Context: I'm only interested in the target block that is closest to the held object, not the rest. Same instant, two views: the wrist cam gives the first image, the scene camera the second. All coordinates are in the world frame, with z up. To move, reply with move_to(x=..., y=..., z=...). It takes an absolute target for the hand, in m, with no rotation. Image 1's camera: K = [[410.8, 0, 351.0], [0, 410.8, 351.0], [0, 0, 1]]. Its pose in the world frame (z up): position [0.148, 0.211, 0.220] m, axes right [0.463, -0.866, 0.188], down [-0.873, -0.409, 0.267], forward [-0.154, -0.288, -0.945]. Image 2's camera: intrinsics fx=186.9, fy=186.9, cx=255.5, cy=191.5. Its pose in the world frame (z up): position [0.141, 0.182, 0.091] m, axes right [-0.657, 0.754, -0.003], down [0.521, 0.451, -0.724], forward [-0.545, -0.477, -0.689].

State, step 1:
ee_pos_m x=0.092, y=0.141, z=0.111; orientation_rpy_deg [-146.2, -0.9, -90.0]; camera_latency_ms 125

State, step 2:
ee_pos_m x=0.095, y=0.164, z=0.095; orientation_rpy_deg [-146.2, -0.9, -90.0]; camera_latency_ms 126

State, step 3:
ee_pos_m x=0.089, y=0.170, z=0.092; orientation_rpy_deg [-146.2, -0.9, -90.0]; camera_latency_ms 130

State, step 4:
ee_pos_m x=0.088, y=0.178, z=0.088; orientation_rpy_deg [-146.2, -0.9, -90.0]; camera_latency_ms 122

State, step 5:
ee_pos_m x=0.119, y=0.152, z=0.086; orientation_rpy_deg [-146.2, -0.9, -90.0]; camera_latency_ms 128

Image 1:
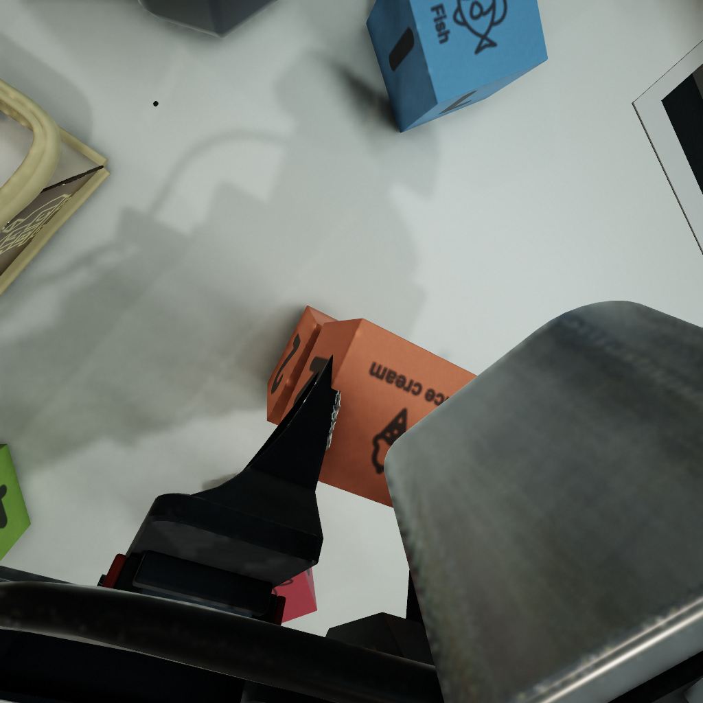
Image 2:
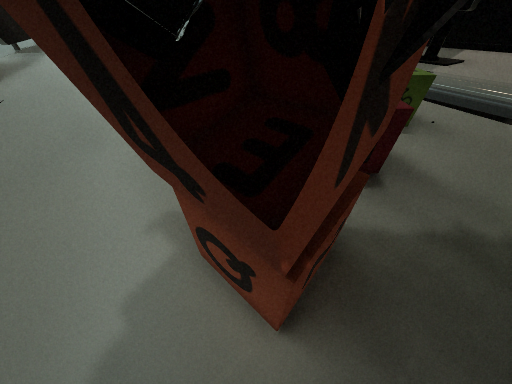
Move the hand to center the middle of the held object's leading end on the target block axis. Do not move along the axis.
move_to(x=0.116, y=0.154, z=0.086)
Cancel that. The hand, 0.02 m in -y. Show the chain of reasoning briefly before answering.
Now at x=0.119, y=0.152, z=0.086
Move by x=0.000, y=-0.020, z=0.000
x: 0.119 + 0.000 = 0.119
y: 0.152 - 0.020 = 0.132
z: 0.086 + 0.000 = 0.086
Answer: move_to(x=0.119, y=0.132, z=0.086)
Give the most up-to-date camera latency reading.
128 ms
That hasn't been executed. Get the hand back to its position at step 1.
move_to(x=0.092, y=0.141, z=0.111)
